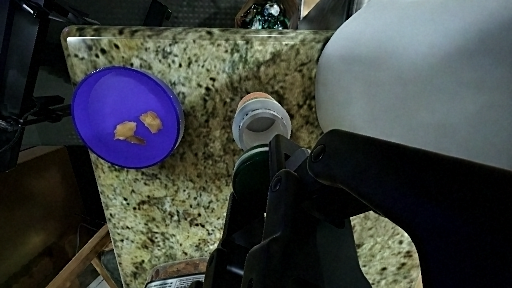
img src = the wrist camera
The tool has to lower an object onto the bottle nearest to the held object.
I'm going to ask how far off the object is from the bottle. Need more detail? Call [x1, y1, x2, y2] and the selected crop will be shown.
[170, 60, 340, 230]
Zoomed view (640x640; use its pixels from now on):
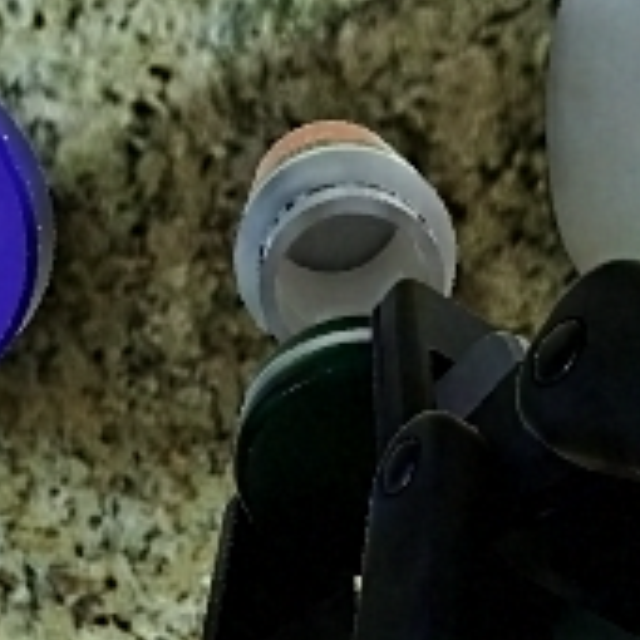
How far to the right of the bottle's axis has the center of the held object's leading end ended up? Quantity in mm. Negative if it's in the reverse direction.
-2.4
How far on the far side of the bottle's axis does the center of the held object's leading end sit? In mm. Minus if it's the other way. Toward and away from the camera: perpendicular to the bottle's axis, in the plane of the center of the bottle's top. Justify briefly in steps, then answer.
Leading end at (368, 423), bottle at (352, 289)
Gap along the axis ≈ 39.0 mm
Pushed straight on, it lands at (351, 338)
Its miss has a component of 47.8 px to the far side
Scale that way ≈ 4.67 px/mm
Offset = 47.8 / 4.67 = 10.2 mm
Answer: 10.2
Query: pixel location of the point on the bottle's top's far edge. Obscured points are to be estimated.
(371, 374)
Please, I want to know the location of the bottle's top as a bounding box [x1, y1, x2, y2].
[260, 197, 444, 374]
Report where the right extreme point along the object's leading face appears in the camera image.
(495, 404)
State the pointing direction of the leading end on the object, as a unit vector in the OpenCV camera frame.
[0.04, -0.48, 0.87]
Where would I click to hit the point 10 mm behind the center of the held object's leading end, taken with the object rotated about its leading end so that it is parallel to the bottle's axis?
(375, 454)
